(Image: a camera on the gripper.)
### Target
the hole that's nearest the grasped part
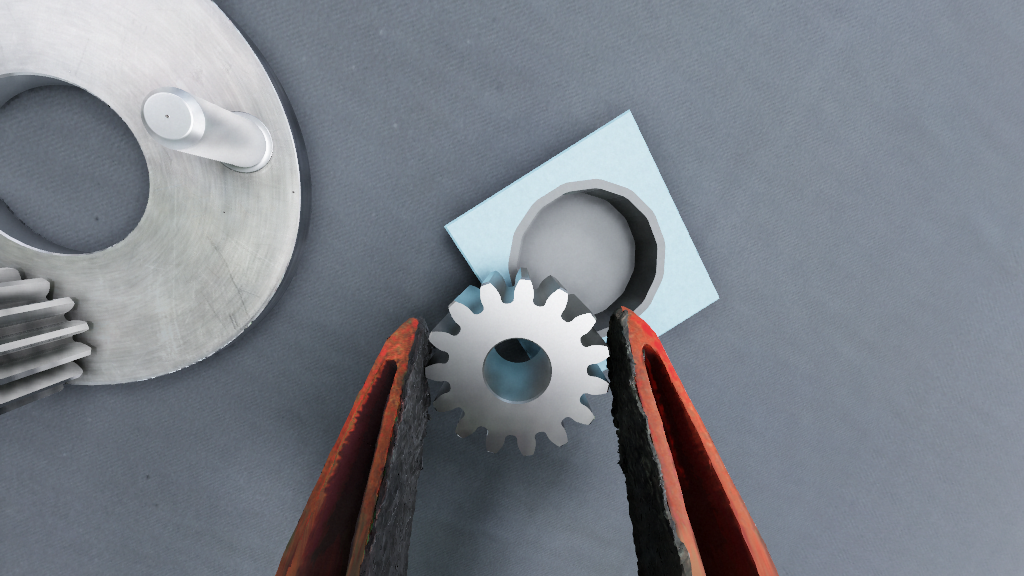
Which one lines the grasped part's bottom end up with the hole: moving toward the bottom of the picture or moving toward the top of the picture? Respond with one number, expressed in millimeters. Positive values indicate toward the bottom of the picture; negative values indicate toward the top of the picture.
-21.5
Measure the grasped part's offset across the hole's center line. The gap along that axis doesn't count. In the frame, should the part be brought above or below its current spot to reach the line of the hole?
Above
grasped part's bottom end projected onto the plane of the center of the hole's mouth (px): (515, 331)
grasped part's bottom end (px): (517, 338)
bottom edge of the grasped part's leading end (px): (517, 404)
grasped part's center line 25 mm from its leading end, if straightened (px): (531, 374)
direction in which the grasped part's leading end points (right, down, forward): [0.02, -0.15, 0.99]
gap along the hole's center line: 6.3 mm
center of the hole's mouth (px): (588, 263)
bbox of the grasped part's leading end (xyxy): [447, 267, 588, 403]
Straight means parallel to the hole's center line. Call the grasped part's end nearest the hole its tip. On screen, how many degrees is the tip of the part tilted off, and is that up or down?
2°, down
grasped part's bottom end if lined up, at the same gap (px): (596, 265)
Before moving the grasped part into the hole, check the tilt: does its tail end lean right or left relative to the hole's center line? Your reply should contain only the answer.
left
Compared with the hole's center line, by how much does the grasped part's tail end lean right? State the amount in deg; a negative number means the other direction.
-7
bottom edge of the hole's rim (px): (586, 332)
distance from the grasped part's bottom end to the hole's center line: 31.6 mm
